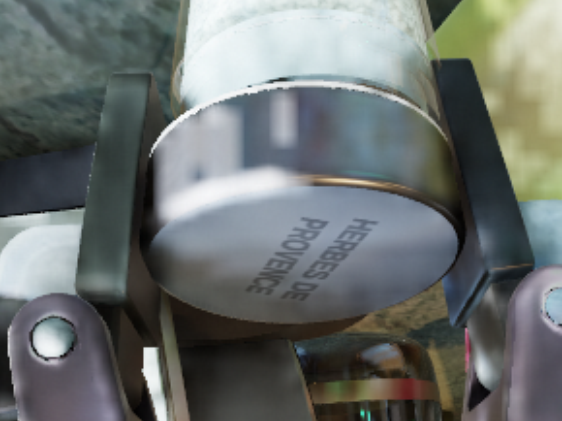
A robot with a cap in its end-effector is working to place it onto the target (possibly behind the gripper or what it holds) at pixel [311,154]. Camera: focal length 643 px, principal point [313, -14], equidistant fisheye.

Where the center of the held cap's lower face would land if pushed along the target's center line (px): [298, 156]
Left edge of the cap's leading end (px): [149, 184]
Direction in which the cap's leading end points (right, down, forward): [-0.05, -0.63, 0.77]
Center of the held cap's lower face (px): [299, 180]

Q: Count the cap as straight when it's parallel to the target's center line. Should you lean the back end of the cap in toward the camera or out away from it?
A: away

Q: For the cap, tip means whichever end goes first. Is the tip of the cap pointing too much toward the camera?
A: No
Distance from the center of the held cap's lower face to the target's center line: 2.0 mm
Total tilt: 4°
